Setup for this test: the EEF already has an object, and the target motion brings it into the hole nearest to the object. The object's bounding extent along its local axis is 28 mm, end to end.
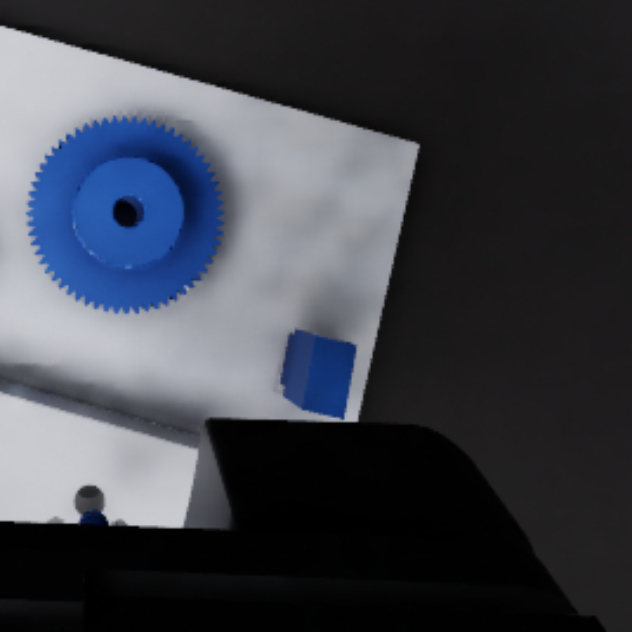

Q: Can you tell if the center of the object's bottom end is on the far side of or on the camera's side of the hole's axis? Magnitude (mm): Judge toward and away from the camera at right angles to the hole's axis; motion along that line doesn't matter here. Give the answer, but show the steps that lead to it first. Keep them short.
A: Leading end at (93, 525), hole at (89, 501)
Gap along the axis ≈ 15.9 mm
Pushed straight in, it lands at (91, 501)
Its miss has a component of 0.3 px away from the camera
Scale that way ≈ 3.6 px/mm
Offset = 0.3 / 3.6 = 0.1 mm
Answer: far side, 0.1 mm
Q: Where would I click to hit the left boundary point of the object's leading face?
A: (78, 527)
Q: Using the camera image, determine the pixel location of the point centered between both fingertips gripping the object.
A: (85, 535)
